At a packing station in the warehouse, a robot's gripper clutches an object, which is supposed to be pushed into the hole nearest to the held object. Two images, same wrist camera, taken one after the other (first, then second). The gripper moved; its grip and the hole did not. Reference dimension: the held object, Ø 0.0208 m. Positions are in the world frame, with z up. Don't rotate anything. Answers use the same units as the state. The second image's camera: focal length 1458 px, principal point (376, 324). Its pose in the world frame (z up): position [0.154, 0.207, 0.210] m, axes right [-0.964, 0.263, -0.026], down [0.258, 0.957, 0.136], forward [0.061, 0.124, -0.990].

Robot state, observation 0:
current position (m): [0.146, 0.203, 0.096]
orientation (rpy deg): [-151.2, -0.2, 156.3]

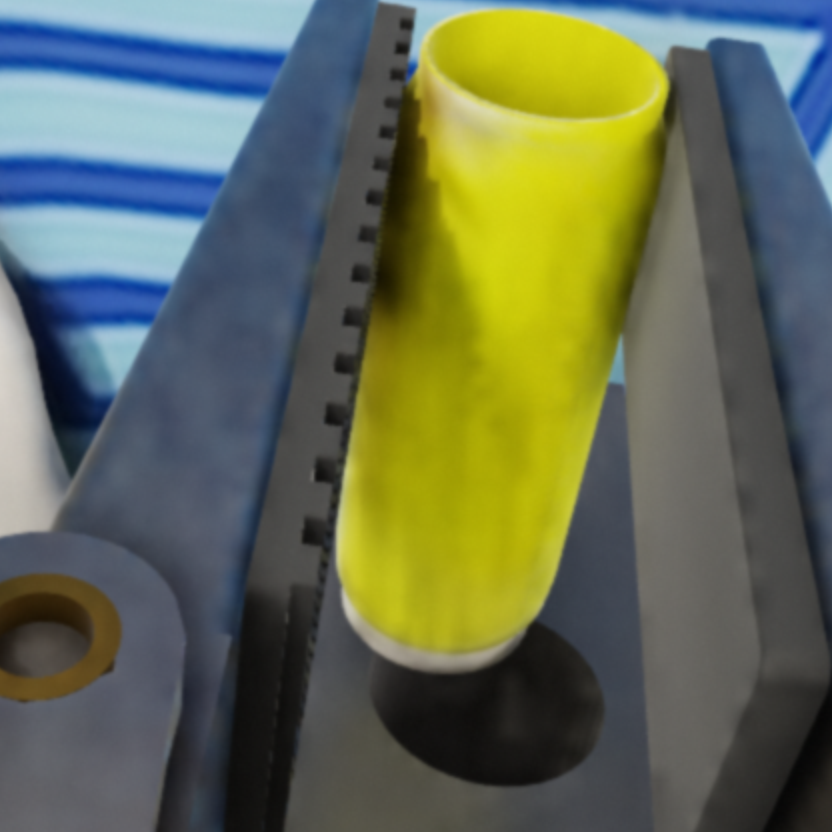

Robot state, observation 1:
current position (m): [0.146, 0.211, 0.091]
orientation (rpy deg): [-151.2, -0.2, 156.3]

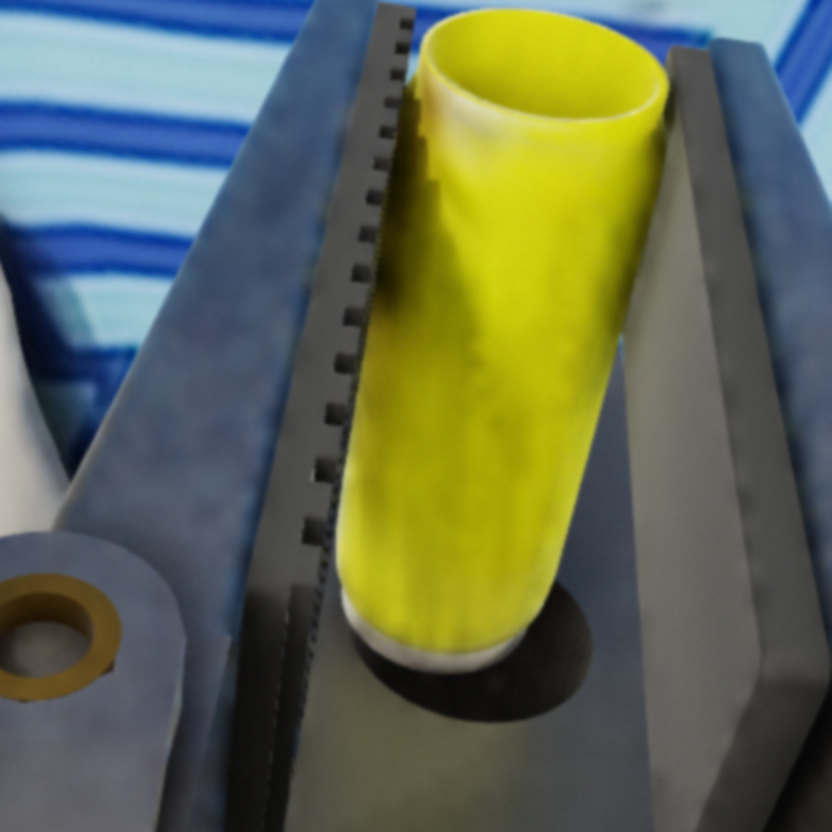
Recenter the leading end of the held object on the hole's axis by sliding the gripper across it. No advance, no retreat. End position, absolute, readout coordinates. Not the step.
[0.143, 0.213, 0.093]

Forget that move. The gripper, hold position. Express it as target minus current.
[0.000, 0.000, 0.000]

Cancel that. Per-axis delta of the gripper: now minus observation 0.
[0.000, 0.008, -0.005]
